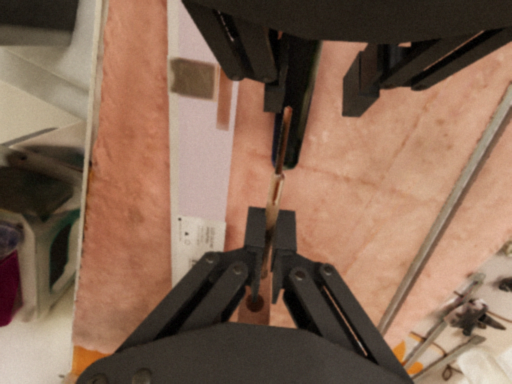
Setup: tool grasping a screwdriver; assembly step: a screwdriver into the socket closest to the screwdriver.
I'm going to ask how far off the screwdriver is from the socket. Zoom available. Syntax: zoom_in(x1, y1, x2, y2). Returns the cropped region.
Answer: zoom_in(210, 230, 320, 340)
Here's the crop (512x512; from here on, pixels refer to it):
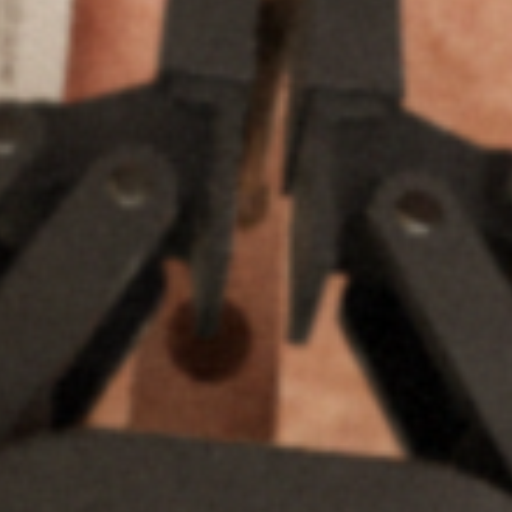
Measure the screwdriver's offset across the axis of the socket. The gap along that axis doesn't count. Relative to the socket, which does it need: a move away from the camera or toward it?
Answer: toward
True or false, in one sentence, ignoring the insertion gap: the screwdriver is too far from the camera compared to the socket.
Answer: True, it is too far from the camera.
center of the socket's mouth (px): [209, 337]
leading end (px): [237, 201]
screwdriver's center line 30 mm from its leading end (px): [265, 45]
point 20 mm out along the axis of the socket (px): [222, 264]
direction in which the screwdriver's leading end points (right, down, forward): [-0.08, 0.72, 0.69]
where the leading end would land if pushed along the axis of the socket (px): [216, 313]
